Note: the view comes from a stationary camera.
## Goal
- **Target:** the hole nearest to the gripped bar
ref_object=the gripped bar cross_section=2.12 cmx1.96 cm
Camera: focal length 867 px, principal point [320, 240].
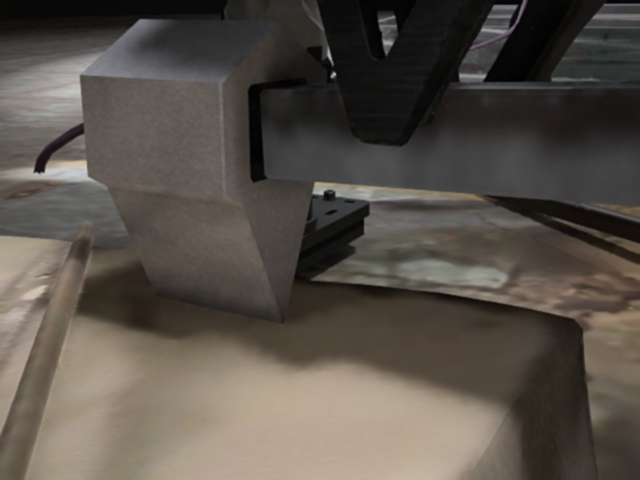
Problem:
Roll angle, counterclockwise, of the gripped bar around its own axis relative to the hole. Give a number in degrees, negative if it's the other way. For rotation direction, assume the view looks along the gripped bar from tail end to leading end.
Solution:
-0.8

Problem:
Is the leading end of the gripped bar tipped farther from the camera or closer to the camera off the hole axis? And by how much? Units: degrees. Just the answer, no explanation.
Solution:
5.5° farther

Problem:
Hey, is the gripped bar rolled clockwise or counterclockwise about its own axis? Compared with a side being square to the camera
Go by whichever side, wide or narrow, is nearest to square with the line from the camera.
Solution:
Counterclockwise

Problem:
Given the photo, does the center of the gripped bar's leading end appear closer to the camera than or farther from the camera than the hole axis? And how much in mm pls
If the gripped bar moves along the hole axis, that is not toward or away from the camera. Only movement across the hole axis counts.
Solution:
3 mm farther

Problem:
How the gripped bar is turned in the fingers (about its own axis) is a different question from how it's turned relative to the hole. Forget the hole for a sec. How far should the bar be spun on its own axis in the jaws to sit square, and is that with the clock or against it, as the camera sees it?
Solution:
21.4 degrees with the clock

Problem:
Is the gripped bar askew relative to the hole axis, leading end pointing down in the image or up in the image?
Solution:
Down

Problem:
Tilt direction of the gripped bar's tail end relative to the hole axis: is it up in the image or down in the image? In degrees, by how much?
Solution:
2.5° up
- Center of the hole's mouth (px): [279, 128]
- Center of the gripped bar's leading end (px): [292, 129]
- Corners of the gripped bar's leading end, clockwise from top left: [259, 90], [318, 83], [322, 165], [264, 178]
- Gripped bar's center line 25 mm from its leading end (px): [383, 132]
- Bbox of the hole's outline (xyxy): [247, 76, 308, 183]
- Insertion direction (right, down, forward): [-0.84, -0.14, 0.52]
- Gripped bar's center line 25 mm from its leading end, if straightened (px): [388, 138]
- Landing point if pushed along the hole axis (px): [286, 129]
